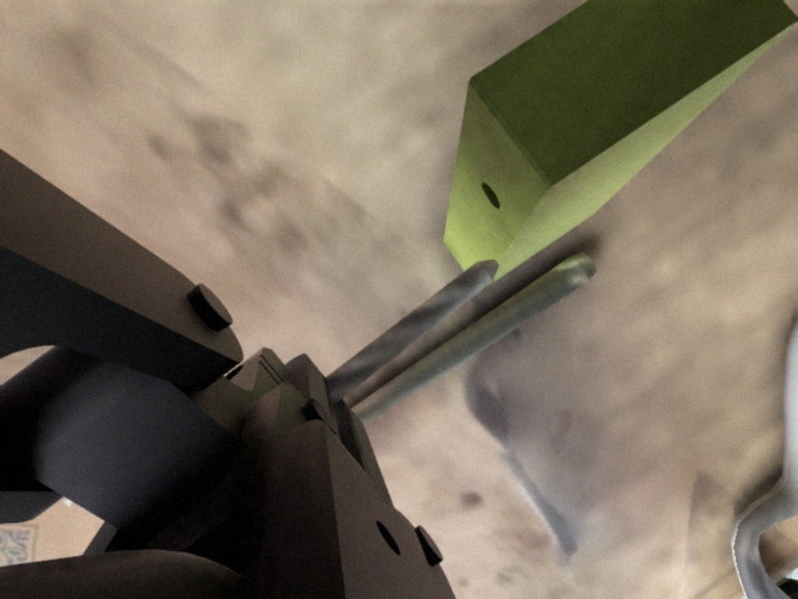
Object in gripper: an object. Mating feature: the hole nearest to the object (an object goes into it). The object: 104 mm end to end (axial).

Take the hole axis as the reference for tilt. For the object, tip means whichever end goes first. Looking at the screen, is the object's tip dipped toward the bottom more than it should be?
No
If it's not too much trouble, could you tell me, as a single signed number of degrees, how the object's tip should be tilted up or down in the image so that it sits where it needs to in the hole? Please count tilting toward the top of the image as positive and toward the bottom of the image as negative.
-3°
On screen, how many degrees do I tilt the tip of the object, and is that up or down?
3°, down
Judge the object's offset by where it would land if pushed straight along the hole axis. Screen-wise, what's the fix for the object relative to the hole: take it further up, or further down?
Take it further up on the screen.
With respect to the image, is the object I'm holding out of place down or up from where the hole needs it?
down
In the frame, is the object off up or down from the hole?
down
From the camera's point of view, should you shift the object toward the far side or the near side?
The near side
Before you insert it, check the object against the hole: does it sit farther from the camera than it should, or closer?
Farther
